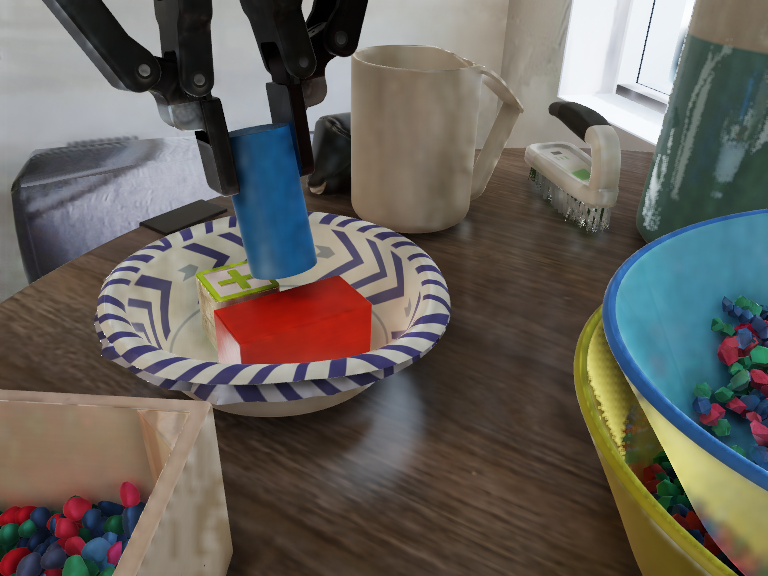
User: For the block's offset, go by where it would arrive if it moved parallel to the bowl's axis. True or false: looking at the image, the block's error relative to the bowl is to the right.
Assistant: True
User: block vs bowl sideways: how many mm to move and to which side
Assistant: 2.3 mm, left
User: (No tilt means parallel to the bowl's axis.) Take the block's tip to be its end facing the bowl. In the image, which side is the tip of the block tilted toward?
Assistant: Right
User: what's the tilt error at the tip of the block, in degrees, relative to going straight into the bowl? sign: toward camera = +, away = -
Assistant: +11°
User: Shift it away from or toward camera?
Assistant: Toward
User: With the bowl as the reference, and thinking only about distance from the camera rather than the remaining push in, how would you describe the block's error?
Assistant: Further from the camera than the target
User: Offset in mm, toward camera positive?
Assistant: -1.6 mm
